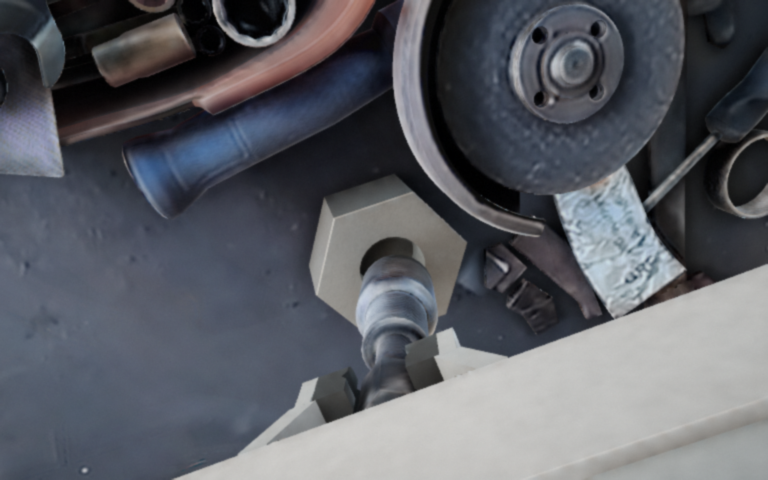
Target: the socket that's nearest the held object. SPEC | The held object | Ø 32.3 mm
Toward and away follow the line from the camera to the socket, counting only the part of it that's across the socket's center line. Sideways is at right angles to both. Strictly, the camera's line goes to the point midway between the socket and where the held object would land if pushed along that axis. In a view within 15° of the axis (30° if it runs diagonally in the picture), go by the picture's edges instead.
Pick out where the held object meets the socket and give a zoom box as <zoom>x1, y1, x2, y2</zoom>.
<zoom>260, 210, 530, 480</zoom>
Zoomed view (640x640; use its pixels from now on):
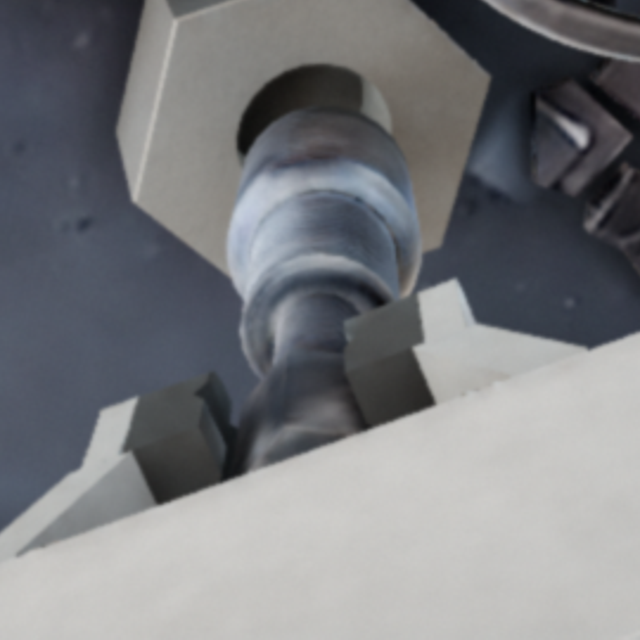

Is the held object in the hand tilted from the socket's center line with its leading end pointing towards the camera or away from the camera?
away

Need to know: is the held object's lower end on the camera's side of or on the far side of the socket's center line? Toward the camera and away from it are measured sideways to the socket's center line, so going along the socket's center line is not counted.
camera's side

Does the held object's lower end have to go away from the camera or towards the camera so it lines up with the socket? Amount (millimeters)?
away, 1.7 mm

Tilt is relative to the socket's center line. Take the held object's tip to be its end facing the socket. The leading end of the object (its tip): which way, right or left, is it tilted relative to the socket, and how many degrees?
Right, 9°

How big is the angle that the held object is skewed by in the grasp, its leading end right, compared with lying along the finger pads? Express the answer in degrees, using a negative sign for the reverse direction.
1

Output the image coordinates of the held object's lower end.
[325, 186]

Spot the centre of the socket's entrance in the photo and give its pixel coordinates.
[315, 139]

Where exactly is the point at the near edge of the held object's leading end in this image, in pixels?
[285, 113]

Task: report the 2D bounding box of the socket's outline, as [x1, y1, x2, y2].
[236, 63, 391, 212]

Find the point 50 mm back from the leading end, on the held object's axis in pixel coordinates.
[322, 288]

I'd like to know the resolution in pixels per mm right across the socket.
4.8

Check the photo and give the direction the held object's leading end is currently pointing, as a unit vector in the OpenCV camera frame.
[0.03, -0.24, 0.97]

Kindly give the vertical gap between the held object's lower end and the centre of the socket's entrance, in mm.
24.5 mm

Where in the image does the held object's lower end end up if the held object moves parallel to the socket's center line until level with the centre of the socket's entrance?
[299, 140]

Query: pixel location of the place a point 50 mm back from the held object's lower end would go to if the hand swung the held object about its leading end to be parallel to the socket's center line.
[396, 310]

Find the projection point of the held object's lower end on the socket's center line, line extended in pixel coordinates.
[342, 185]
